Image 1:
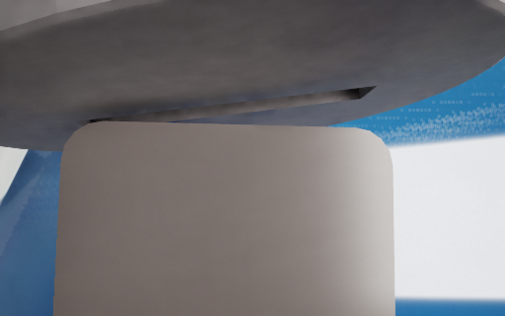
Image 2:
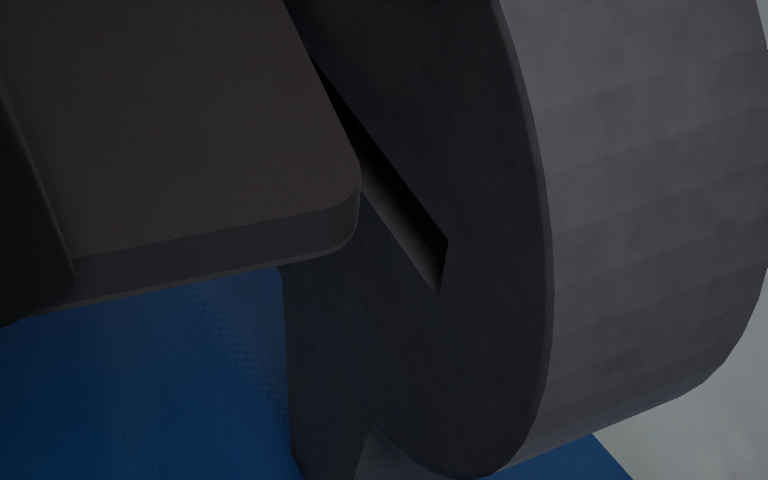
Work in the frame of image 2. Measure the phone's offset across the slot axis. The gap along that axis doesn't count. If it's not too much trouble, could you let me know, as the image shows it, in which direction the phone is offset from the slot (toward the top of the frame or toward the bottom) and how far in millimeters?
Toward the top of the frame, 11.3 mm
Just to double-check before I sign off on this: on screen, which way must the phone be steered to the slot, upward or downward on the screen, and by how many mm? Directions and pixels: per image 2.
Downward, 11.3 mm
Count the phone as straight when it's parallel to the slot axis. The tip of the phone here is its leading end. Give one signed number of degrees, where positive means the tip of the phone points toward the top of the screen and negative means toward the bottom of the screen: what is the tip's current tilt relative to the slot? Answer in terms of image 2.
-5
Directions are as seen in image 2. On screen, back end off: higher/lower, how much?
Higher, 5°
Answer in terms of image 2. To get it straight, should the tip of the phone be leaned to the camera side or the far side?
Lean it 7° to the far side.
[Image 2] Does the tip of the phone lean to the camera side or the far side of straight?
It leans to the camera side, by 7°.
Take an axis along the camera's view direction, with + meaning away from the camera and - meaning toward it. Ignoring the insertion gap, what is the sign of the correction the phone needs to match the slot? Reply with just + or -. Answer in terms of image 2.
+
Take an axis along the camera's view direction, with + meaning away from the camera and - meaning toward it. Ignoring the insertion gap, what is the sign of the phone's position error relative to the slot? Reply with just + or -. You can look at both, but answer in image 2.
-
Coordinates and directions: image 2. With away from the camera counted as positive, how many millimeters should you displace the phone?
9.8 mm
